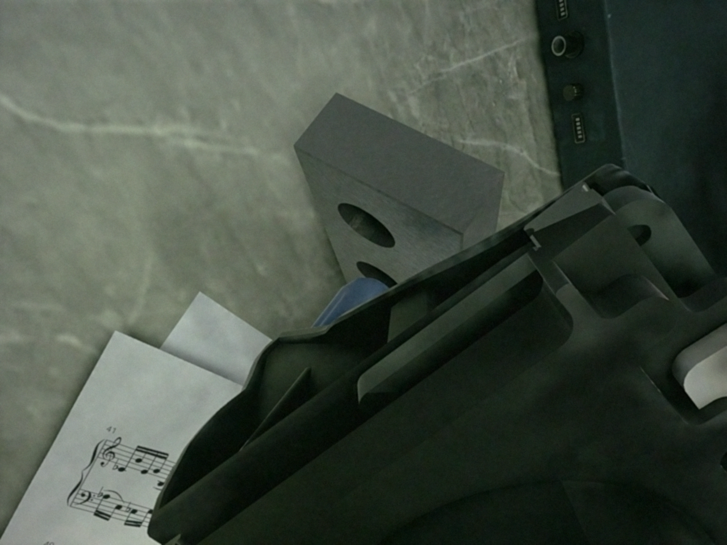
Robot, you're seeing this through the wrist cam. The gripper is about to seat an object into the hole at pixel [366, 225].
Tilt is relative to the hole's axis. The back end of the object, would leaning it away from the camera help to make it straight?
Yes
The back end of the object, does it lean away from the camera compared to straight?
No
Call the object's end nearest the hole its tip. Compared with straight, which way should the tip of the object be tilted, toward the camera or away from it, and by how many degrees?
Toward the camera, 2°
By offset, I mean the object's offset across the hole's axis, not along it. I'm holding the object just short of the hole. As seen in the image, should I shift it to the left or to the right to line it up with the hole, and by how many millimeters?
To the left, 15.9 mm
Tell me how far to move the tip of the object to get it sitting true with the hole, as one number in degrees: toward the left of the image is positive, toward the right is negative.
2°
